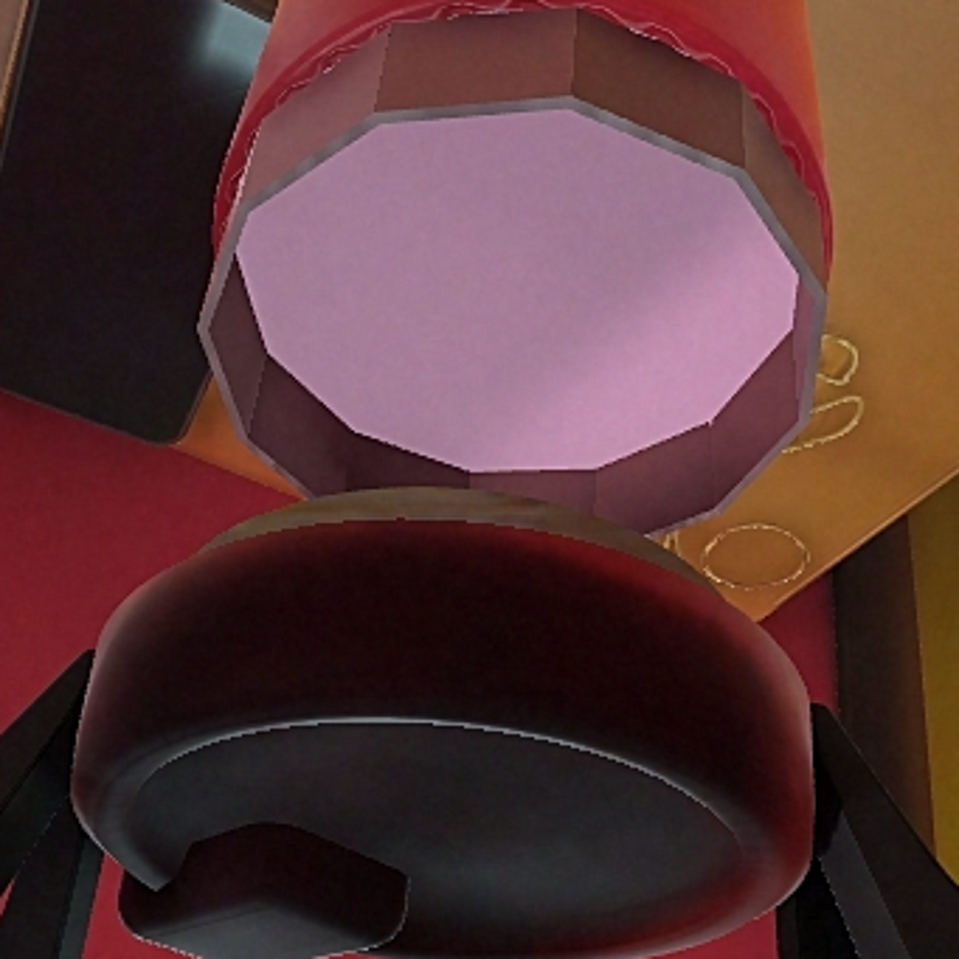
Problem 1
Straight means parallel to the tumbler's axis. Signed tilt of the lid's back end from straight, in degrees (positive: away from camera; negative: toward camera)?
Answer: +4°
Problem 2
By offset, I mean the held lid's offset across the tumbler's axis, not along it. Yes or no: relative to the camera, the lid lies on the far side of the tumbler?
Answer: Yes
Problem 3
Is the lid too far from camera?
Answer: Yes
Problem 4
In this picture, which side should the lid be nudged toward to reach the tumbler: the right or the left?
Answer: It should be nudged toward the right.
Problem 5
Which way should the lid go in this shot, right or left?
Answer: It should go right.
